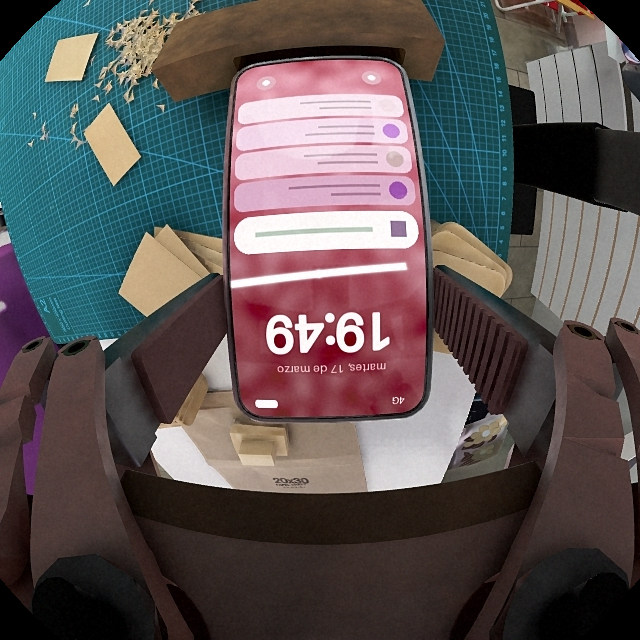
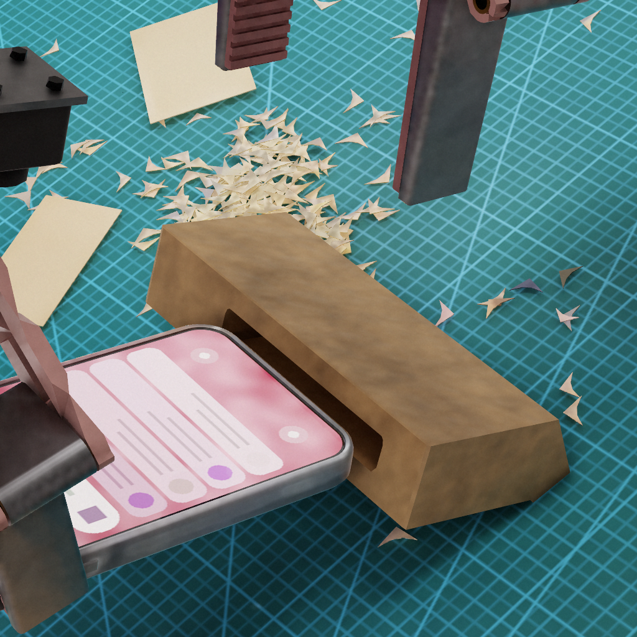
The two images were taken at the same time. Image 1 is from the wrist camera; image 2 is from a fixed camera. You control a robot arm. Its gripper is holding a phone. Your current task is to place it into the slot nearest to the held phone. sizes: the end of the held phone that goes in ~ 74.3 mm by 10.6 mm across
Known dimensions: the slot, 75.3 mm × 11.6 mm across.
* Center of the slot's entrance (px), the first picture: [318, 55]
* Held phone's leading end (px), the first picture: [318, 62]
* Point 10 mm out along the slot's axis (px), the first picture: [319, 67]
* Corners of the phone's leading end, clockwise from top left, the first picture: [245, 63], [391, 56], [387, 70], [251, 77]
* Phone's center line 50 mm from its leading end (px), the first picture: [322, 152]
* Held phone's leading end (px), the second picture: [288, 394]
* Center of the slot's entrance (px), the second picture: [297, 387]
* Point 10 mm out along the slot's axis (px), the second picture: [270, 392]
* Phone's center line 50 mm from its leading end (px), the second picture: [140, 442]
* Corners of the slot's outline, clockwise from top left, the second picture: [226, 306], [384, 438], [374, 474], [218, 340]
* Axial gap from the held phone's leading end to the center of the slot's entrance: 2.6 mm
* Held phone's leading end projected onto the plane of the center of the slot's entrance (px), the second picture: [295, 393]
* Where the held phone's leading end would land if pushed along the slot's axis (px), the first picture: [318, 59]

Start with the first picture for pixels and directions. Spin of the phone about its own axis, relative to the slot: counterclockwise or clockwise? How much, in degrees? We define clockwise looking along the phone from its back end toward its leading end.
Clockwise, 1°

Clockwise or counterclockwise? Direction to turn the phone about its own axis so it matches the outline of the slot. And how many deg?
Counterclockwise, 1°

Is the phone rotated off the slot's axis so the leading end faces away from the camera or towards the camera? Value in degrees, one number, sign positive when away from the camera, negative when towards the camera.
-8

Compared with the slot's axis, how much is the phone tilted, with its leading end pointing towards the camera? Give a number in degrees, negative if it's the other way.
8

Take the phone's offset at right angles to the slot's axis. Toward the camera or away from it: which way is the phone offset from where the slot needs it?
Away

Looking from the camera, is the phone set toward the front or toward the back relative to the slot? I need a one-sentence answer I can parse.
It is set toward the back.

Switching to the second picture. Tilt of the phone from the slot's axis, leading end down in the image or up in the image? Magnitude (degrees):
Up, 7°

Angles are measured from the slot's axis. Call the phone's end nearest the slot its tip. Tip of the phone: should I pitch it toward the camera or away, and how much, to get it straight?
Away, 4°

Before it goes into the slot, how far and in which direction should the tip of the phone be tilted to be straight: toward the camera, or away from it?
4° away from the camera
